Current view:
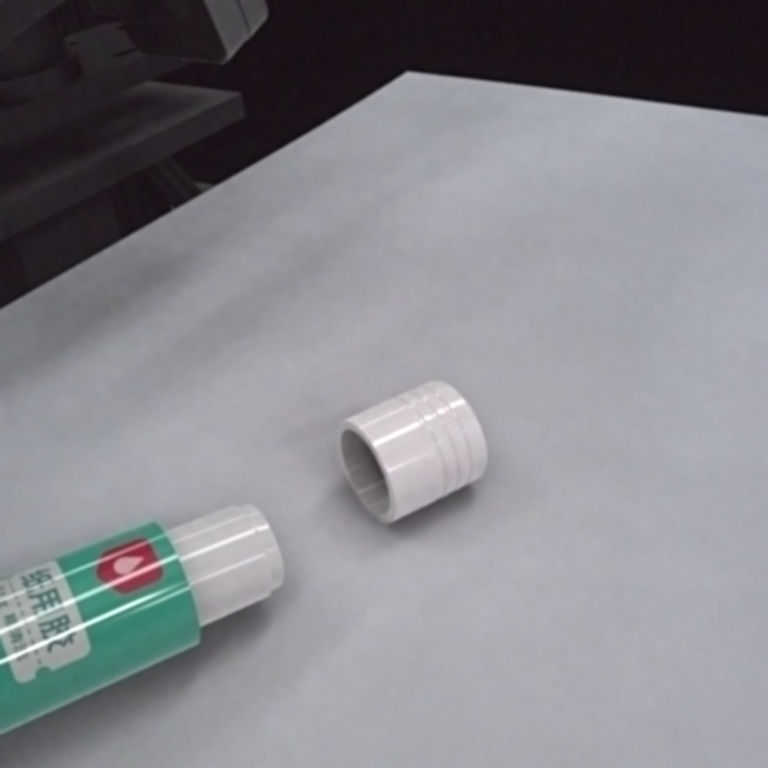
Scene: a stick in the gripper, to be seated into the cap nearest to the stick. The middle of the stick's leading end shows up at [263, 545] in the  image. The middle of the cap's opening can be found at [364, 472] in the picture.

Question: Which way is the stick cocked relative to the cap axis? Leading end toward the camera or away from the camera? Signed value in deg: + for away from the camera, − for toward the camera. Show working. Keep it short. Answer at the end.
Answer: If it were straight, the stick would be seen about 78° from end-on
It's seen about 73° from end-on
Its back end leans 78 - 73 = 5° toward the camera, so its leading end points away from the camera
So: 5
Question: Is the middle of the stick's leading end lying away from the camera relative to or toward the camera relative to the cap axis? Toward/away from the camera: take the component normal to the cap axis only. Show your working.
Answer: Leading end at [263, 545], cap at [364, 472]
Gap along the axis ≈ 29.1 mm
Pushed straight in, it lands at [384, 486]
Its miss has a component of 12.0 px toward the camera
Scale that way ≈ 1.59 px/mm
Offset = 12.0 / 1.59 = 7.5 mm
So: Toward
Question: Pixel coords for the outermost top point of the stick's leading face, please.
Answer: [247, 504]
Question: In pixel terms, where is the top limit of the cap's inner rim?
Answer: [344, 430]
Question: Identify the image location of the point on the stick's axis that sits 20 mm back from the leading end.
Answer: [169, 584]
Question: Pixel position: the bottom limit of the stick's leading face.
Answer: [279, 586]
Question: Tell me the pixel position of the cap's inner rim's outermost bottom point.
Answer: [384, 515]
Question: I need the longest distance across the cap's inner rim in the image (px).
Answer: 93
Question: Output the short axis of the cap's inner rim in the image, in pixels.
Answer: 32
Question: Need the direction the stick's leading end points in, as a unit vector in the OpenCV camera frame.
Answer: [0.83, -0.28, 0.47]
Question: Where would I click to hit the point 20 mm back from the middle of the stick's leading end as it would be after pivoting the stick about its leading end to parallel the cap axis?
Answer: [170, 590]
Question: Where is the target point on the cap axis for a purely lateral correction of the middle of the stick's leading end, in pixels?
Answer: [247, 527]
